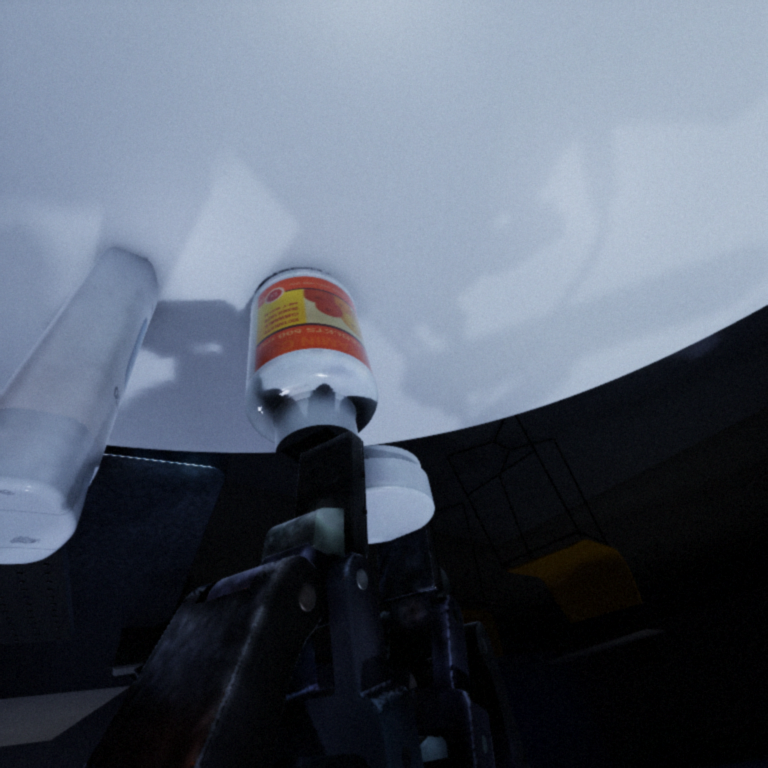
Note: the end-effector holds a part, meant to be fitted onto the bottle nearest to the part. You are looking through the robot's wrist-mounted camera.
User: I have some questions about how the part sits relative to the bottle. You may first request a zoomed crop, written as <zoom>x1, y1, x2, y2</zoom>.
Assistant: <zoom>230, 330, 490, 590</zoom>
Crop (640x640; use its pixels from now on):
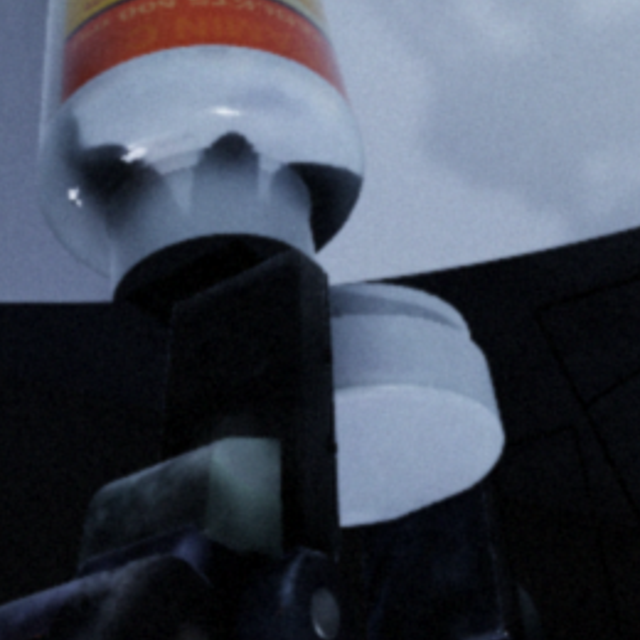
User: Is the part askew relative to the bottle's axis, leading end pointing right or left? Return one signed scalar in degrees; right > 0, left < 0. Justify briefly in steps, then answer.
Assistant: Leading end at (347, 358)
10 mm back along its center line: (355, 421)
If it were straight, that would be at (360, 421)
The difference has a component of 5.7 px left
At about 7.17 px/mm, that's 5.7 / 7.17 = 0.8 mm
Its back end leans asin(0.8 / 10) = 5° that way, so its leading end points right
=> 5
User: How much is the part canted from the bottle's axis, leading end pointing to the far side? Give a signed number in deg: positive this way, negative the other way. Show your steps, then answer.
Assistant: If it were straight, the part would be seen about 60° from end-on
It's seen about 58° from end-on
Its back end leans 60 - 58 = 2° to the near side, so its leading end points to the far side
=> 2
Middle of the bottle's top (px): (219, 298)
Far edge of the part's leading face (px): (351, 419)
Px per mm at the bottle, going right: 6.5
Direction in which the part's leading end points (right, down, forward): [-0.13, -0.70, 0.71]
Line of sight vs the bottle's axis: 55°
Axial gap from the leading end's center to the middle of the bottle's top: 14.9 mm
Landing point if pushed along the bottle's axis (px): (330, 276)
